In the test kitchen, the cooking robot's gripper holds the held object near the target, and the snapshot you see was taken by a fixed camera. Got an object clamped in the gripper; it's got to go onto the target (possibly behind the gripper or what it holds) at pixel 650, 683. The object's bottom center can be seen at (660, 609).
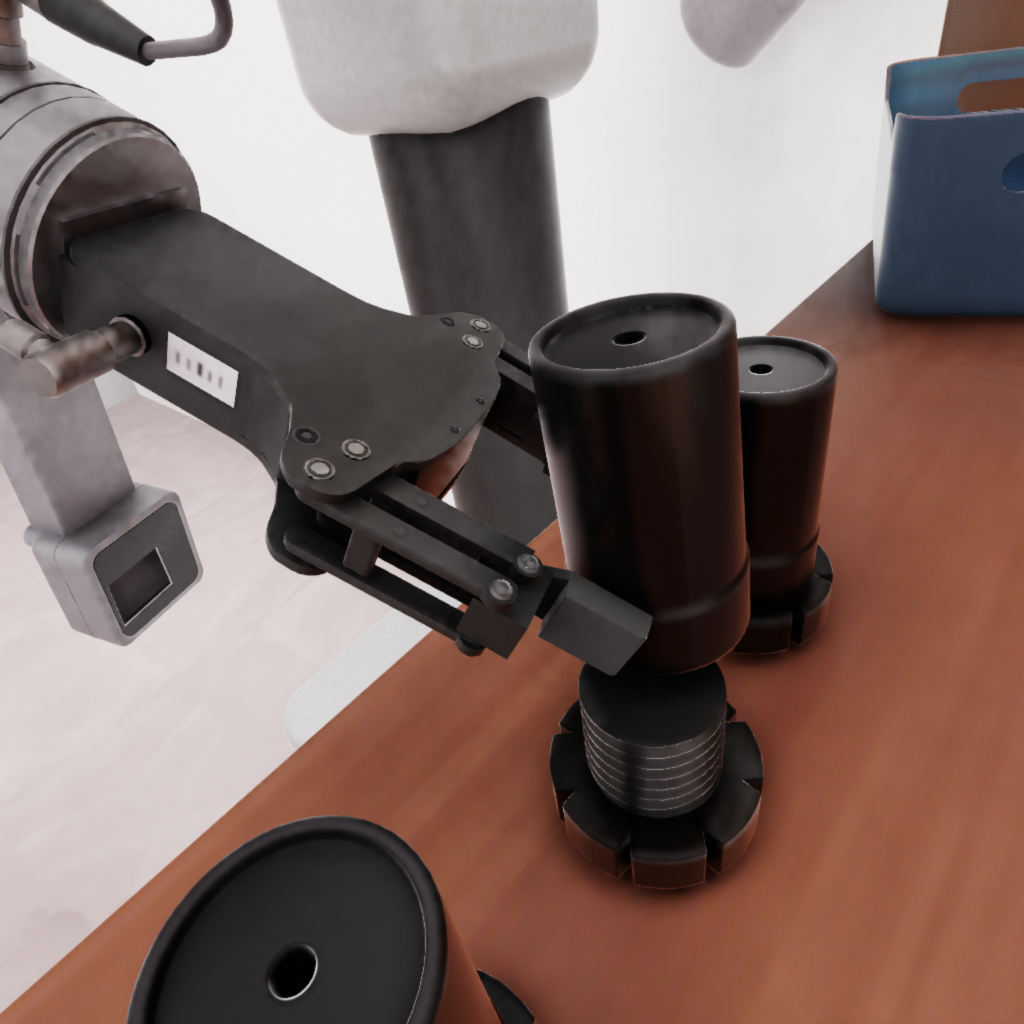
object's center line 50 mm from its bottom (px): (640, 440)
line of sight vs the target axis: 39°
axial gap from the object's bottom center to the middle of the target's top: 8 mm
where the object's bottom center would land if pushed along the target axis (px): (660, 631)
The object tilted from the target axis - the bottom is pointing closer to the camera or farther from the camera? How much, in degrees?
closer, 1°
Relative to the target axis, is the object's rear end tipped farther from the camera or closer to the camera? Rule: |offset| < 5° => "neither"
neither
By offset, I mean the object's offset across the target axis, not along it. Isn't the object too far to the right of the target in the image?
Yes
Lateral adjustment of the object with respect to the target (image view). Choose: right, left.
Left
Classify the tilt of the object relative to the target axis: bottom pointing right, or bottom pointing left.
right
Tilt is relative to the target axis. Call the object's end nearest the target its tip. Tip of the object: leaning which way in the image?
Right
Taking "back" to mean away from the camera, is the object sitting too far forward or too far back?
too far back
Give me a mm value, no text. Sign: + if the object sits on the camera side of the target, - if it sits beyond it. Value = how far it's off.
-17
